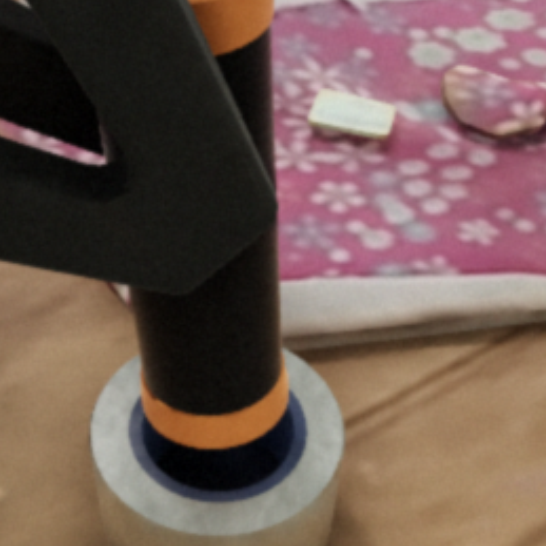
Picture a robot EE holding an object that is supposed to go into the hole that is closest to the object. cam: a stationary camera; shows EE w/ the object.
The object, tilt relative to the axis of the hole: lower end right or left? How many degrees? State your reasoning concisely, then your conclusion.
Lower end at (216, 396)
10 mm back along its center line: (210, 340)
If it were straight, that would be at (215, 346)
The difference has a component of 5.7 px left
At about 8.19 px/mm, that's 5.7 / 8.19 = 0.7 mm
Its upper end leans asin(0.7 / 10) = 4° that way, so its lower end points right
So: right, 4°
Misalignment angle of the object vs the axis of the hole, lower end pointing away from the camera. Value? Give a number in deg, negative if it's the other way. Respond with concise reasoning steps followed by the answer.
If it were straight, the object would be seen about 38° from end-on
It's seen about 44° from end-on
Its upper end leans 44 - 38 = 6° farther from the camera, so its lower end points closer to the camera
So: -6
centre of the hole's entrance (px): (218, 427)
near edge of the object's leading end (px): (215, 451)
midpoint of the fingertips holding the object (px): (222, 191)
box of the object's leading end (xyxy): [142, 347, 288, 451]
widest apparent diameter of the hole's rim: 152 px
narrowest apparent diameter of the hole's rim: 122 px
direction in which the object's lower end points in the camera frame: [-0.03, 0.63, 0.77]
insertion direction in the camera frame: [-0.10, 0.54, 0.83]
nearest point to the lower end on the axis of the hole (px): (218, 398)
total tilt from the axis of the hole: 8°
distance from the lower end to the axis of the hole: 0.4 mm
